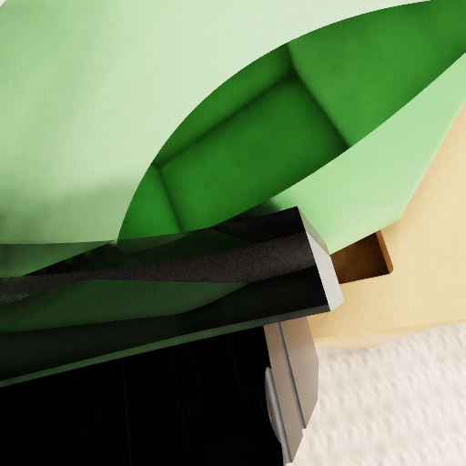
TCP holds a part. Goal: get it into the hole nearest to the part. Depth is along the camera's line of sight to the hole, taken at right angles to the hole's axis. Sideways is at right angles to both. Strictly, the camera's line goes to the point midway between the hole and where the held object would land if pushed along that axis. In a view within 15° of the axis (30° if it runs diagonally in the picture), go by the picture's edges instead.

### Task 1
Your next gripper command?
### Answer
Swing the part's tail end 3.8 degrees toward the bottom of the picture and 2.3 degrees away from the viewer, pivoting on its leading end. Roll it 13.4 degrees clockwise, as seen from its tail end. Move the part 2.0 mm toward the bottom of the picture. Then guide it straight in.
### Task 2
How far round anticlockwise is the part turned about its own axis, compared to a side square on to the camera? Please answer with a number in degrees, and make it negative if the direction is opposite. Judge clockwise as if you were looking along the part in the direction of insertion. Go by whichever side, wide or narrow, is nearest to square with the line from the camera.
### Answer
-14.1
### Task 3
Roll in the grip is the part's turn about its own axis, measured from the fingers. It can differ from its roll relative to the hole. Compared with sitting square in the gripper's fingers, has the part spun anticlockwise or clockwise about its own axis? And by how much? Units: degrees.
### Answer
Anticlockwise, 11.9 degrees
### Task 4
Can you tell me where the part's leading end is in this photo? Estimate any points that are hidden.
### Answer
(254, 188)
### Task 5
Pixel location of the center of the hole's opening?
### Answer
(248, 196)
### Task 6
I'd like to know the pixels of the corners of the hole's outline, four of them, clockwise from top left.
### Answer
(160, 151), (322, 64), (395, 272), (180, 317)
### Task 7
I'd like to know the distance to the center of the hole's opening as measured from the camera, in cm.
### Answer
5.7 cm
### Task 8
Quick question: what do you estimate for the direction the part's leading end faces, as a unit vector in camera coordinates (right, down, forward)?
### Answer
[0.40, 0.20, 0.89]
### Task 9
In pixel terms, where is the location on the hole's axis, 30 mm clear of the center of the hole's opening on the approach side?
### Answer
(134, 116)
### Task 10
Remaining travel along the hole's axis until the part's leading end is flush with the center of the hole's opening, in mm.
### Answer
1.7 mm
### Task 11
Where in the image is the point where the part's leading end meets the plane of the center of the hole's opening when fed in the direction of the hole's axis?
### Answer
(258, 191)
